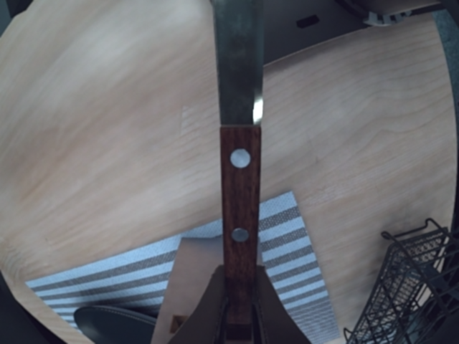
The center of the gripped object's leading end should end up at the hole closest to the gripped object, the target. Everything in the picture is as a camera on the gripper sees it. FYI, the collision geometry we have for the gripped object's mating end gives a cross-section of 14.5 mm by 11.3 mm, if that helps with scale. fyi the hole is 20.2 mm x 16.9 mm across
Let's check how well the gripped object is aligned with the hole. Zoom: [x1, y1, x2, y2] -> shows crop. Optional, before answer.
[190, 224, 310, 344]
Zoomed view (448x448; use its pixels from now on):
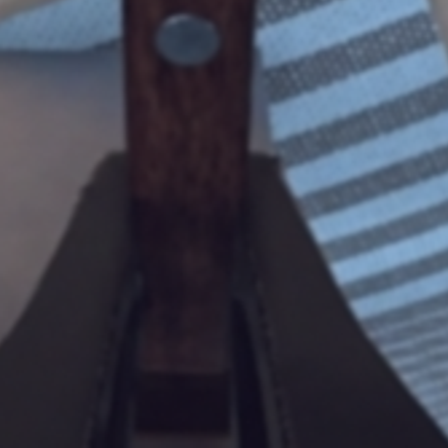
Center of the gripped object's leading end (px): (184, 345)
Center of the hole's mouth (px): (185, 384)
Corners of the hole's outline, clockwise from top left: (119, 338), (251, 336), (257, 431), (114, 432)
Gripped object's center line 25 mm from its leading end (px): (186, 247)
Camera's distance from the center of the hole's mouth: 13.5 cm
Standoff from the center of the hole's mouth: 7 mm
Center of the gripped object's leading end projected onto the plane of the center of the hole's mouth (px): (184, 369)
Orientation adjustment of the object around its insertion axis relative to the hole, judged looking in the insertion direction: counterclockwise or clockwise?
counterclockwise
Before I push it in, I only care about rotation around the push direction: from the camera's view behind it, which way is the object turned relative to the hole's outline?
Clockwise
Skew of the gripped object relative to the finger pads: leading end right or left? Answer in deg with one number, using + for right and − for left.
0
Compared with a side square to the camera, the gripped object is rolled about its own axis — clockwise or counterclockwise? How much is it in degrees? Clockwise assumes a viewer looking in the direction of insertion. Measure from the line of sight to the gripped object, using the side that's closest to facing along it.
2 deg clockwise
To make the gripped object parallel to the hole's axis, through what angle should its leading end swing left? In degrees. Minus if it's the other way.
-1
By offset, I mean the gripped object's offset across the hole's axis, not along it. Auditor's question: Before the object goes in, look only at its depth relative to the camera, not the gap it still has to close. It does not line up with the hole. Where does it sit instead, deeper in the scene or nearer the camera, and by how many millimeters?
Deeper in the scene, 3 mm
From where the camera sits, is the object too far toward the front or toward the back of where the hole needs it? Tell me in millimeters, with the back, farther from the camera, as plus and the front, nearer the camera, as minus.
+3 mm
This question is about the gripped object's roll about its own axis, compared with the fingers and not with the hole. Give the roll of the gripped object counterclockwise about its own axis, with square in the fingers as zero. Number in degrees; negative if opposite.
-2
